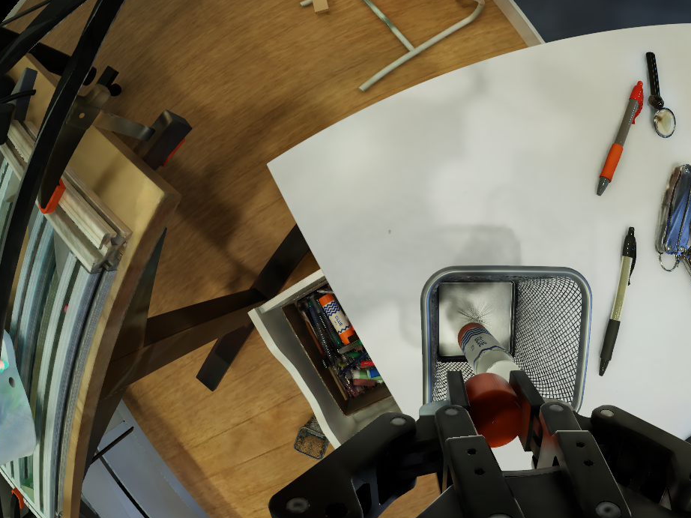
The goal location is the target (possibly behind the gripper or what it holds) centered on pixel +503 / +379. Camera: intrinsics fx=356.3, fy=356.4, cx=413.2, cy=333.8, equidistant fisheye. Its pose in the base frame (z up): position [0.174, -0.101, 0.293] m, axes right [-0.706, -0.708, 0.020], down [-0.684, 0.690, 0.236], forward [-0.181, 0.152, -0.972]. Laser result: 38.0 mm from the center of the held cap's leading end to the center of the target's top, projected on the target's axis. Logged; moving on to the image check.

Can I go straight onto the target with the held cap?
Not yet. Tilt the held cap's back end 3° right and 2° toward the bottom of the picture, pivoting on its leading end. Shift the held cap 19.1 mm right and 4.7 mm toward the bottom of the picture. Then guide it straight on.
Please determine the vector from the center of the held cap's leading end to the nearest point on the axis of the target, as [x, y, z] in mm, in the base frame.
[-16.8, -10.2, 0.0]
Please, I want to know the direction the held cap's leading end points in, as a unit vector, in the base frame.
[-0.06, -0.01, -1.00]
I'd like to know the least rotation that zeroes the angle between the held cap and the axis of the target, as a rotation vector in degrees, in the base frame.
[0, -4, 0]
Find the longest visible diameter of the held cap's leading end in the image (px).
57 px
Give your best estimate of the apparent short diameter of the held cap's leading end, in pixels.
51 px
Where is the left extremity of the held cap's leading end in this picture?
x=457, y=399
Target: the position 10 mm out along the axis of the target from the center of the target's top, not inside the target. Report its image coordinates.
x=507, y=385
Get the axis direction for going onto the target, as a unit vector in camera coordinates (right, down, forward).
[-0.02, -0.24, 0.97]
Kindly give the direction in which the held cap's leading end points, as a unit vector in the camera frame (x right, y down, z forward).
[0.03, -0.20, 0.98]
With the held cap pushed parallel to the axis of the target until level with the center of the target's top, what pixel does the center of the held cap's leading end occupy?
x=471, y=372
